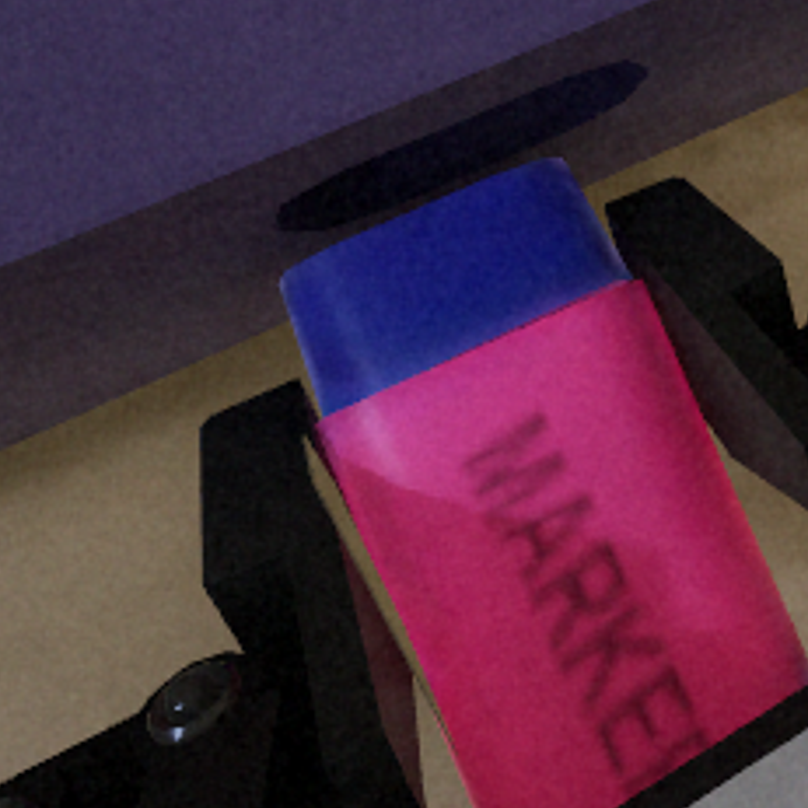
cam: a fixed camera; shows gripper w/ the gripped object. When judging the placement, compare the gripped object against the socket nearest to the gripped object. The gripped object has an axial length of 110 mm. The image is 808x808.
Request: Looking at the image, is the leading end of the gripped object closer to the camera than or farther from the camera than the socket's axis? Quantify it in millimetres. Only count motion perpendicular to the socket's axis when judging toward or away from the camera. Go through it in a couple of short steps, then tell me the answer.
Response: Leading end at (427, 220), socket at (471, 147)
Gap along the axis ≈ 2.8 mm
Pushed straight in, it lands at (413, 189)
Its miss has a component of 16.7 px farther from the camera
Scale that way ≈ 2.85 px/mm
Offset = 16.7 / 2.85 = 5.9 mm
So: 5.9 mm farther
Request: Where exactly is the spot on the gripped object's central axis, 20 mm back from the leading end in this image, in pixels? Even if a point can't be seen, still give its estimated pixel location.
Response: (533, 450)
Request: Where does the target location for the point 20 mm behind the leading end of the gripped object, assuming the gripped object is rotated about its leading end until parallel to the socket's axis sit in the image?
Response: (533, 450)
